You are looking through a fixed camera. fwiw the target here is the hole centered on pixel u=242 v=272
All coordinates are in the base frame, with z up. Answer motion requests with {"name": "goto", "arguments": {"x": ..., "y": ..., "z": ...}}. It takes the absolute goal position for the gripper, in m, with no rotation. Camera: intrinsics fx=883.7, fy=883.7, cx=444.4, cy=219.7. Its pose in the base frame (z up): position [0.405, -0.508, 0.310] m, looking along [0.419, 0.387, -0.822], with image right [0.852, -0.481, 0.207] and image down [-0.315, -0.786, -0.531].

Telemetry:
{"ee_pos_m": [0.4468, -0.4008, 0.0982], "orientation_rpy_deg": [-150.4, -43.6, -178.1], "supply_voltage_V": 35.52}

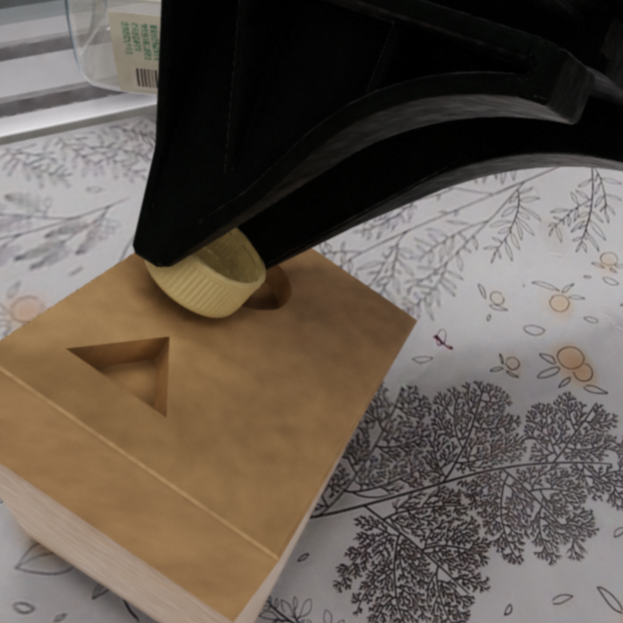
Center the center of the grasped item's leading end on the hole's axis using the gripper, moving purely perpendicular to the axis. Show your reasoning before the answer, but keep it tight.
Now at [0.4468, -0.4008, 0.0982]
Move by [0.0203, 0.0066, -0.0144]
x: 0.4468 + 0.0203 = 0.4671
y: -0.4008 + 0.0066 = -0.3942
z: 0.0982 - 0.0144 = 0.0838
Answer: {"name": "goto", "arguments": {"x": 0.4671, "y": -0.3942, "z": 0.0838}}
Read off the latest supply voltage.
35.52 V
